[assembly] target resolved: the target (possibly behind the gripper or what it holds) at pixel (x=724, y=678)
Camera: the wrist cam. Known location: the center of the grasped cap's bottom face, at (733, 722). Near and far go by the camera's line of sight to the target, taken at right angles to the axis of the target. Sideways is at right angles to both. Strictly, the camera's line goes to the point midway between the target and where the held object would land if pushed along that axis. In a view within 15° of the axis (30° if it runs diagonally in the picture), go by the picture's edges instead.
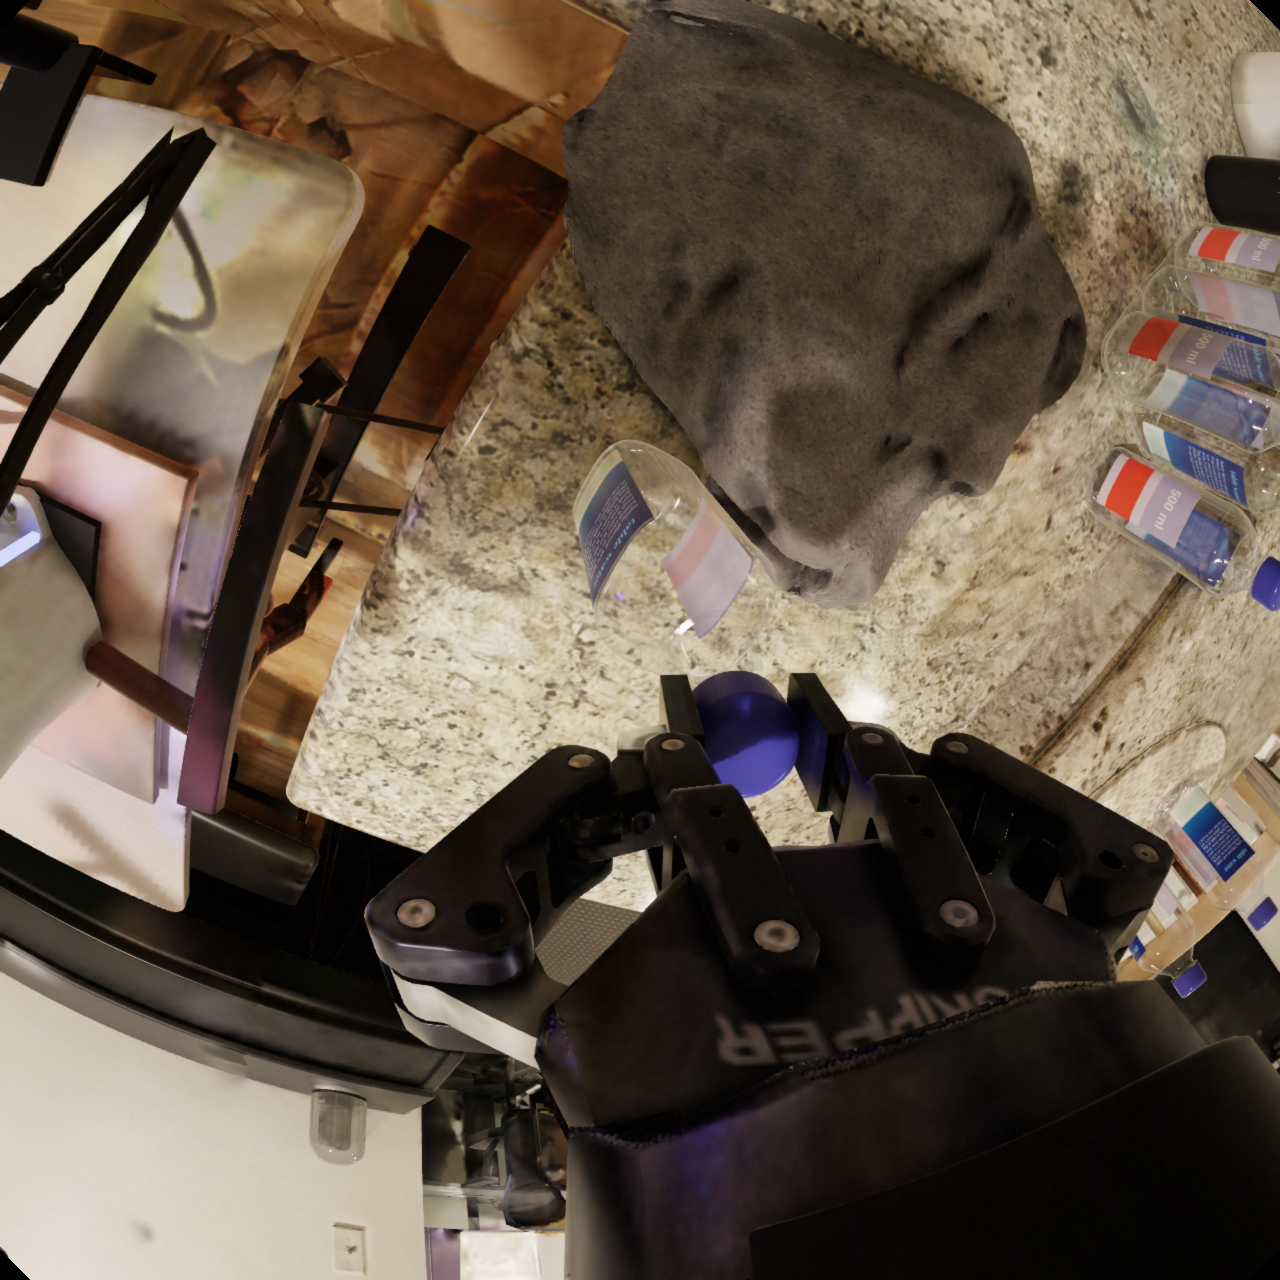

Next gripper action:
Tilt the grasped cap's back end 18° away from the viewer, pivoting on its leading end. Move the grasped cap 3 mm to the right. Then slide it straight on.

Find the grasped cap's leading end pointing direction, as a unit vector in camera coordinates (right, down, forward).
[-0.04, -0.27, 0.96]

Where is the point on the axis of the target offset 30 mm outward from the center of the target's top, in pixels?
(754, 743)

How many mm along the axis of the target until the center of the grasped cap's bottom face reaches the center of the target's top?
19 mm

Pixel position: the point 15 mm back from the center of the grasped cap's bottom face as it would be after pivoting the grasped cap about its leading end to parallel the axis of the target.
(748, 757)

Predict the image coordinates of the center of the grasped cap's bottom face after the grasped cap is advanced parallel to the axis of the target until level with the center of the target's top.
(715, 682)
